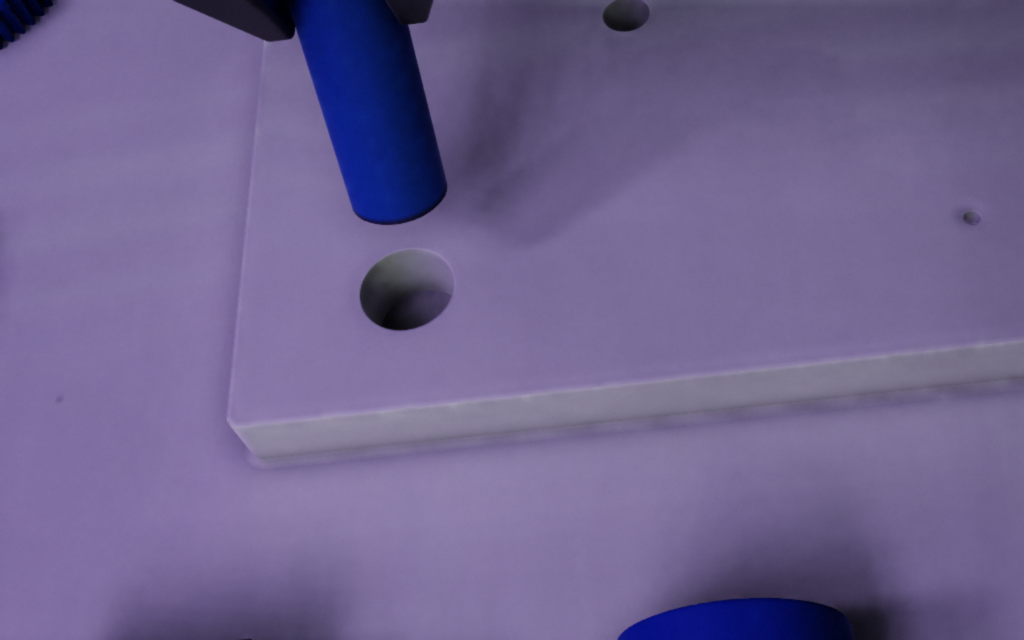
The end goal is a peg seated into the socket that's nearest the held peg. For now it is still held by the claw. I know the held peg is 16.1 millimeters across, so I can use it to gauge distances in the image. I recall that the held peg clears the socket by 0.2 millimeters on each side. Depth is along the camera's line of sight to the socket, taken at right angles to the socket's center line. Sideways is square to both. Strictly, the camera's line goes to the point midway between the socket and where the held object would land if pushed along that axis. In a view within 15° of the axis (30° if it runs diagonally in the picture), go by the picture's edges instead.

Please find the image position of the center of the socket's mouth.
(406, 288)
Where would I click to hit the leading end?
(400, 196)
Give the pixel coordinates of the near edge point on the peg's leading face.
(412, 222)
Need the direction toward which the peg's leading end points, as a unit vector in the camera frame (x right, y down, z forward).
[0.16, 0.74, 0.66]
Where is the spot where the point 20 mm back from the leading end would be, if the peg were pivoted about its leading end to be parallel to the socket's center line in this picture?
(368, 117)
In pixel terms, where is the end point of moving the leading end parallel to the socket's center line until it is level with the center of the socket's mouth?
(425, 259)
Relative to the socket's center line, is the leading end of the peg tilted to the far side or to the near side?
Near side
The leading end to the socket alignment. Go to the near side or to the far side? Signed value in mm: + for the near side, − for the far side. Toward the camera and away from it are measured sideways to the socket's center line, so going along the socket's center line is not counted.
4.3
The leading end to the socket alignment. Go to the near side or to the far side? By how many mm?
Near side, 4.3 mm
